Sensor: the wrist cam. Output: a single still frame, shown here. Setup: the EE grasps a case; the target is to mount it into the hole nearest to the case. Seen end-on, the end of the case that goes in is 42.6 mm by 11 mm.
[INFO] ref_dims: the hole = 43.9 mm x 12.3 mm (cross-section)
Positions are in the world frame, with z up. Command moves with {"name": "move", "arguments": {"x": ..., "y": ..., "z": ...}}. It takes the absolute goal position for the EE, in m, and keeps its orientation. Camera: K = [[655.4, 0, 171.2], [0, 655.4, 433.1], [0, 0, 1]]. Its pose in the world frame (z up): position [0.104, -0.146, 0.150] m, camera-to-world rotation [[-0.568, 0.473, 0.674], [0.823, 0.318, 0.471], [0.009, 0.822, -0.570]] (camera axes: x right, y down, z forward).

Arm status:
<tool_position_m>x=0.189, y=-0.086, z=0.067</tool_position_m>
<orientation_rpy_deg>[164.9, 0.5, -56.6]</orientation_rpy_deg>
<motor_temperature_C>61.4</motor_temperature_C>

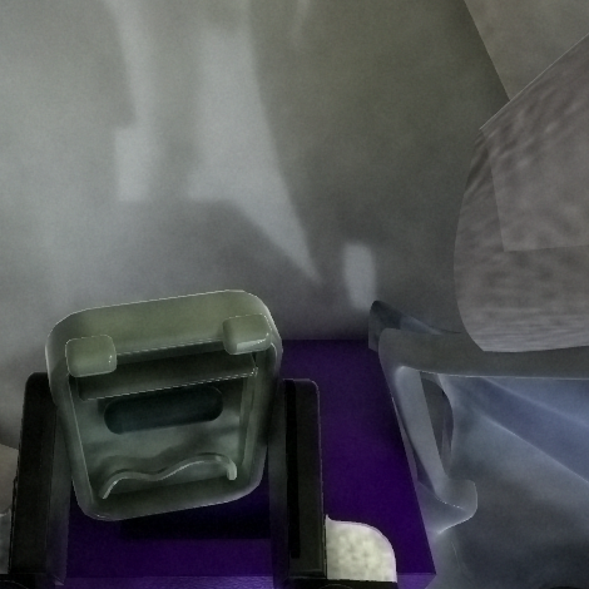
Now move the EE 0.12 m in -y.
{"name": "move", "arguments": {"x": 0.189, "y": -0.206, "z": 0.067}}
